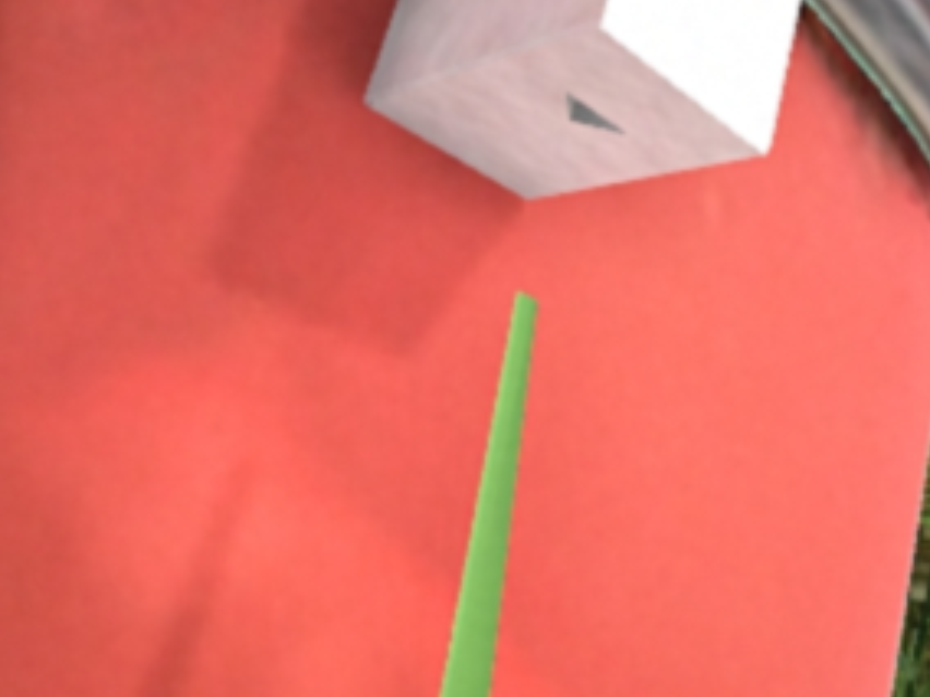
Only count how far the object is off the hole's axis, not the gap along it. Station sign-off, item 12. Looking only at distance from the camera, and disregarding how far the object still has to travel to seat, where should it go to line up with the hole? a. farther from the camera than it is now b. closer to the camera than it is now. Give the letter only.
a
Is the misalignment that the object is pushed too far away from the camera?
No
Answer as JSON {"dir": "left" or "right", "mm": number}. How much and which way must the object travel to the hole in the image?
{"dir": "right", "mm": 0.7}
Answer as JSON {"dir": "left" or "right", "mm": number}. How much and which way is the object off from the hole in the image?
{"dir": "left", "mm": 0.7}
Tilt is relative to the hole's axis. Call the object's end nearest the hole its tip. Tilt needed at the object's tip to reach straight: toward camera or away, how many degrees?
Toward, 6°
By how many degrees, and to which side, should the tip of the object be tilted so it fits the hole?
5° to the right
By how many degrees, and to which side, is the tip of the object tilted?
5° to the left
